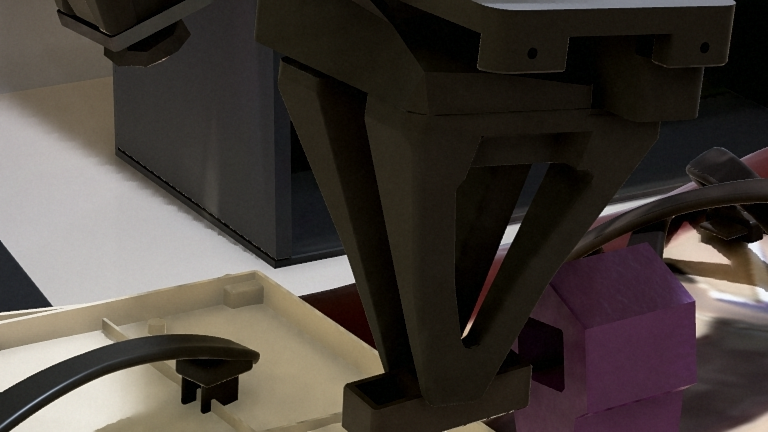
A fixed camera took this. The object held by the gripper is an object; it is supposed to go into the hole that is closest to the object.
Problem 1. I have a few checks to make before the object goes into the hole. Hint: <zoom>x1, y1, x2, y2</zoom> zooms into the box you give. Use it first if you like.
<zoom>330, 142, 620, 432</zoom>
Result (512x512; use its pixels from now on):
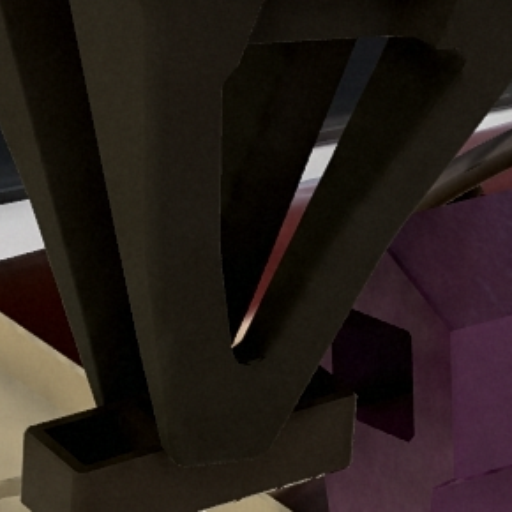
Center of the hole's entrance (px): (372, 371)
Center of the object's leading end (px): (327, 408)
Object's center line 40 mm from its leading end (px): (72, 483)
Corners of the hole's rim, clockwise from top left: (330, 299), (411, 332), (414, 445), (333, 410)
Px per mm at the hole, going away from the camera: 4.2
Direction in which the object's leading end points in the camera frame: [0.84, -0.21, 0.50]
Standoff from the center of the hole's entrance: 9.1 mm
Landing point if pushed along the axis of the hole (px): (383, 393)
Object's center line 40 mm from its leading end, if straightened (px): (75, 477)
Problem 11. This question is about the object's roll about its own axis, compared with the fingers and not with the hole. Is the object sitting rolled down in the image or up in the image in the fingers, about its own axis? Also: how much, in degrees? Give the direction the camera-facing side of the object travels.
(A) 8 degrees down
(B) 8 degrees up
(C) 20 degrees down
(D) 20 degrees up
A
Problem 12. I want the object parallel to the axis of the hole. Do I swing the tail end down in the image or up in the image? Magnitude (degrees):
Up, 1 degree
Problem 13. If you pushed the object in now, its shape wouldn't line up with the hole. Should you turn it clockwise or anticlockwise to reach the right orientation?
Turn it anticlockwise.
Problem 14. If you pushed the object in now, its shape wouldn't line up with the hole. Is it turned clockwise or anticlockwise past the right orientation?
It's turned clockwise past it.
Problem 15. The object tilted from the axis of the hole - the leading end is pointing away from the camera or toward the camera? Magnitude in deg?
Toward, 1 degree
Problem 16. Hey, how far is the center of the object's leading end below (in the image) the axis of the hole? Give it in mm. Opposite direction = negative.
3.2
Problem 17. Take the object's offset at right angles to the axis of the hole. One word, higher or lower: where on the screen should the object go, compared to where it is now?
higher
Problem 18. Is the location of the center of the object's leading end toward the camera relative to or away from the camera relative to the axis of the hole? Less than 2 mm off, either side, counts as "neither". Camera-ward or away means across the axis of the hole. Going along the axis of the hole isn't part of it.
neither
